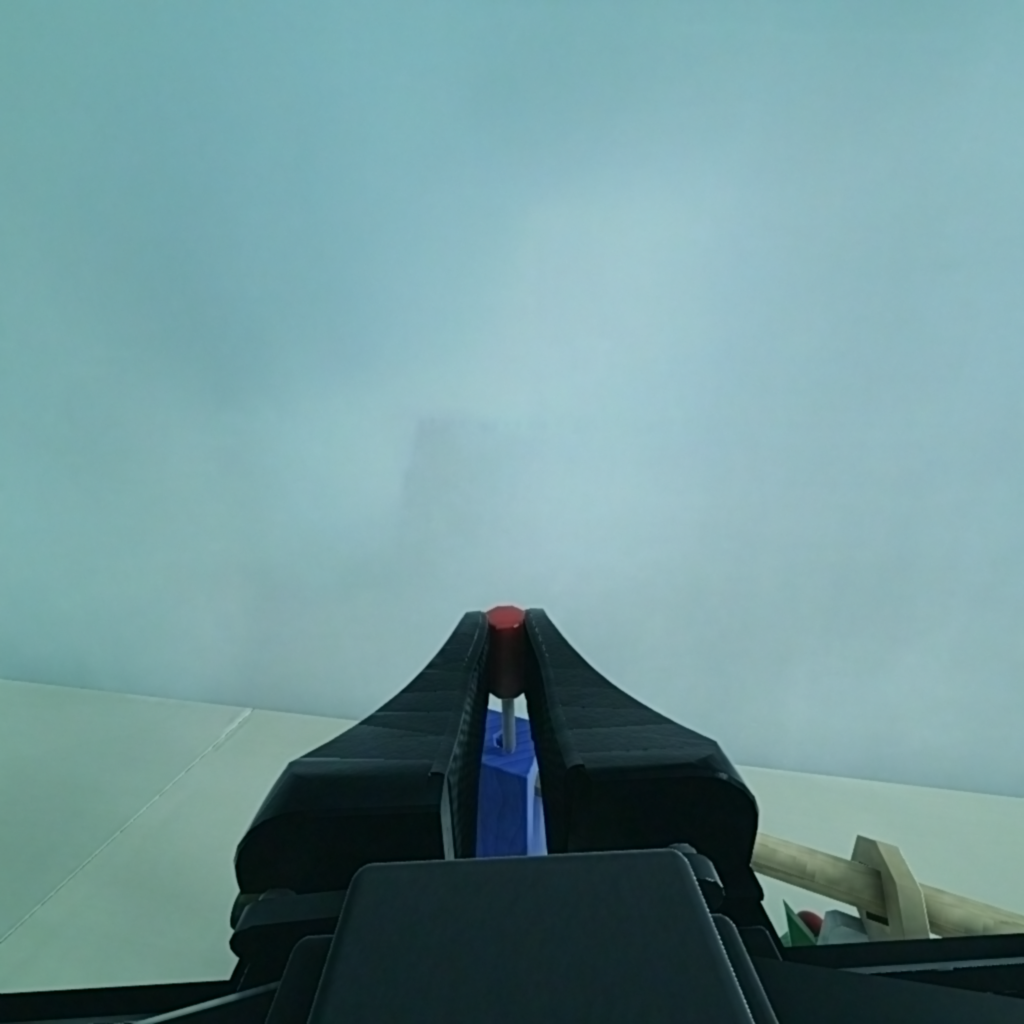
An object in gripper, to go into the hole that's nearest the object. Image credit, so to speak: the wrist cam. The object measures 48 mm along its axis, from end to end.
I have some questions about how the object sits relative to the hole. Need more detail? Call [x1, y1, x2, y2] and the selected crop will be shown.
[430, 680, 600, 850]
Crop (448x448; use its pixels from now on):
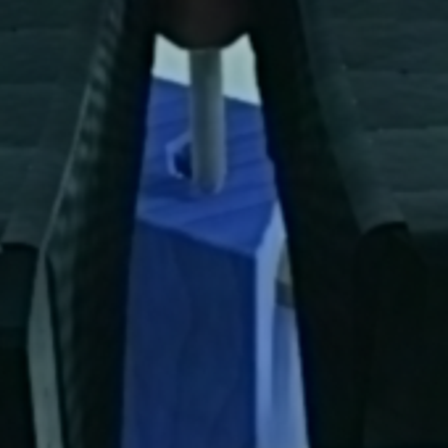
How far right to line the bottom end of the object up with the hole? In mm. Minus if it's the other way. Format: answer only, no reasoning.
-1.6
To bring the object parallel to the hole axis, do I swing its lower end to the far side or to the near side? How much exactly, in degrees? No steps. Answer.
far side, 1 degree
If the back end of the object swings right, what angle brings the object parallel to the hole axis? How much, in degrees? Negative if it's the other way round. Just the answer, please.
1
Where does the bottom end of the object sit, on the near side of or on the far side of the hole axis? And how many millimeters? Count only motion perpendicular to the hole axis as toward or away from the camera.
near side, 6.5 mm
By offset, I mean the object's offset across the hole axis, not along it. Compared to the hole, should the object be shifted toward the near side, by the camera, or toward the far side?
Toward the far side, 6.5 mm.
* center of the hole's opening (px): [196, 154]
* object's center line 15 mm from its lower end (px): [206, 83]
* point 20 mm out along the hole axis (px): [193, 19]
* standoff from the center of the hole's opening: 1.2 mm
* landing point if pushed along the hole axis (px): [209, 197]
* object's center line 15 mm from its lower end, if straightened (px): [207, 84]
